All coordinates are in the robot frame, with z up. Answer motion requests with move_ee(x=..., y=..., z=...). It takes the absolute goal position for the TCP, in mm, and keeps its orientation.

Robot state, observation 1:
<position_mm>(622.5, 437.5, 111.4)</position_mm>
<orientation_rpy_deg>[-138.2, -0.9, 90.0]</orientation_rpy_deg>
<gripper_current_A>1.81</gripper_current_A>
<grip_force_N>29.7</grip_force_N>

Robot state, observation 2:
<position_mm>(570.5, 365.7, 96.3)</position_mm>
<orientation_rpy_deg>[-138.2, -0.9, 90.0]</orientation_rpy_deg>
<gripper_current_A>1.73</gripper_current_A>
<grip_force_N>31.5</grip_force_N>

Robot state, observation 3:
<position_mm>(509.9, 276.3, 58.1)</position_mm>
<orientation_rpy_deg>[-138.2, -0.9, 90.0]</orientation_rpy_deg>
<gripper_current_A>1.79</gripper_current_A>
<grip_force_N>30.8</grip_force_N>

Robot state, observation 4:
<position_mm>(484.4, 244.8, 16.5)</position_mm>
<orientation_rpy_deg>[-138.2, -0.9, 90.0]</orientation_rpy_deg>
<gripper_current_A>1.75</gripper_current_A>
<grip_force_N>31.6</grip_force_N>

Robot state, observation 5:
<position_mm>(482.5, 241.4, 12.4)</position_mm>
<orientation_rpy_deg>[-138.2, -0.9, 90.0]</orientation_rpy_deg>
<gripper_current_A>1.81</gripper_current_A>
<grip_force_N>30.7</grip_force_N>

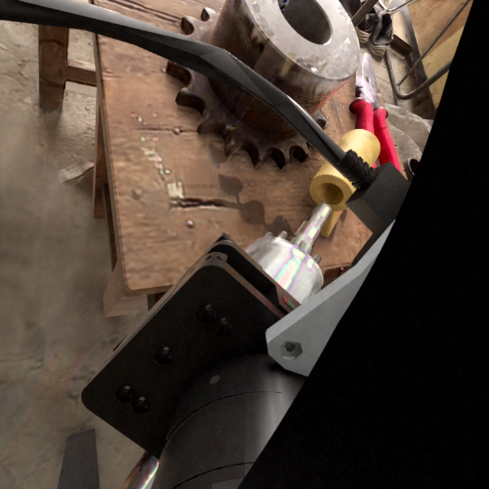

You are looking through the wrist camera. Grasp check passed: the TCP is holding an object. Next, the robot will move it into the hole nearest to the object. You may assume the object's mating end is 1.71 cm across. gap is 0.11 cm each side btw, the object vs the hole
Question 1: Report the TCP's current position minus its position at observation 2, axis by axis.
(-88.0, -124.3, -83.9)

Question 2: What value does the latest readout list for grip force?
30.7 N
